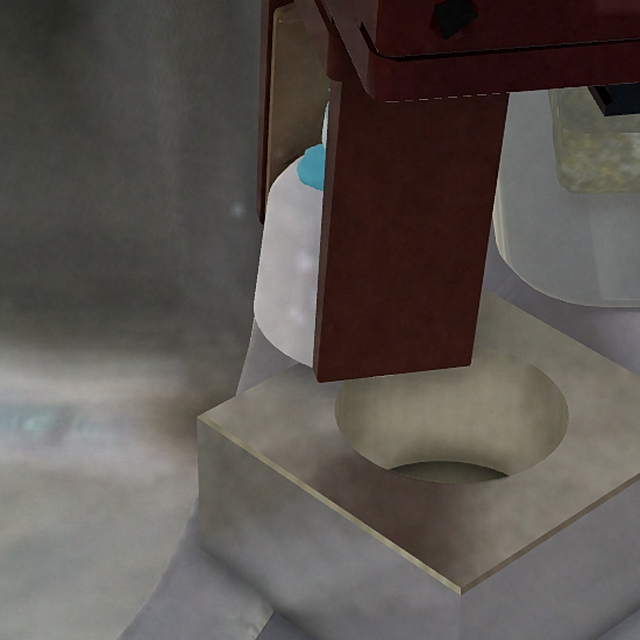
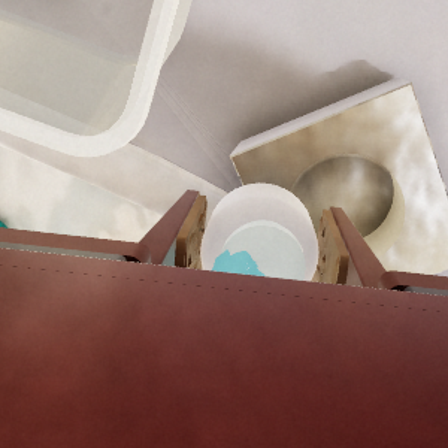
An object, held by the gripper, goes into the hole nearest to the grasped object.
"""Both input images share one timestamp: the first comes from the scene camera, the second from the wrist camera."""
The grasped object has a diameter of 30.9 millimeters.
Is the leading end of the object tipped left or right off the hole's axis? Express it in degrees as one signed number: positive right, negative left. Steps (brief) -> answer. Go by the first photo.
Leading end at x=352, y=315
10 mm back along its center line: x=360, y=263
If it were straight, that would be at x=353, y=261
The difference has a component of 6.9 px right
At about 6.51 px/mm, that's 6.9 / 6.51 = 1.1 mm
Its rear end leans asin(1.1 / 10) = 6° that way, so its leading end points left
Final answer: -6
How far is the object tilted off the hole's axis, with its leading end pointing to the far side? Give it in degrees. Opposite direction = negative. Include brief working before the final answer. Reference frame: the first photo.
Leading end at x=352, y=315
10 mm back along its center line: x=360, y=263
If it were straight, that would be at x=353, y=261
The difference has a component of 1.4 px to the near side
At about 3.54 px/mm, that's 1.4 / 3.54 = 0.4 mm
Its rear end leans asin(0.4 / 10) = 2° that way, so its leading end points to the far side
Final answer: 2
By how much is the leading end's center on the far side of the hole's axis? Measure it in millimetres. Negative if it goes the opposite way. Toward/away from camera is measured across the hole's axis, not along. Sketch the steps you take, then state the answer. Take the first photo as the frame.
The first photo: leading end at x=352, y=315, hole at x=452, y=410
The second photo: leading end at x=260, y=235, hole at x=345, y=212
Let g be the gap along the axis, d the offset away from the first photo's camera, and s the offset to the right in the first photo
s ≈ -15.7 mm
In the first photo it looks 14.1 mm out along the axis: 0.8 g + 0.59 d + 0.02 s = 14.1
In the second photo it looks -25.6 mm across the axis (right is positive): -0.8 d + 0.6 s = -25.6
Solving: g = 3.1 mm, d = 20.2 mm
Final answer: 20.2
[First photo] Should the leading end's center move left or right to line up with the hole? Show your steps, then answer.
Leading end at x=352, y=315, hole at x=452, y=410
Gap along the axis ≈ 2.9 mm
Pushed straight in, it lands at x=352, y=330
Its miss has a component of 102.4 px left
Scale that way ≈ 6.52 px/mm
Offset = 102.4 / 6.52 = 15.7 mm
Final answer: right
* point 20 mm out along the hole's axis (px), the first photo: x=457, y=299
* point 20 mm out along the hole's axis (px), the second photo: x=349, y=234
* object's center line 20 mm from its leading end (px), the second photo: x=259, y=253
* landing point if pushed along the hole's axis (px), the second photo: x=261, y=232
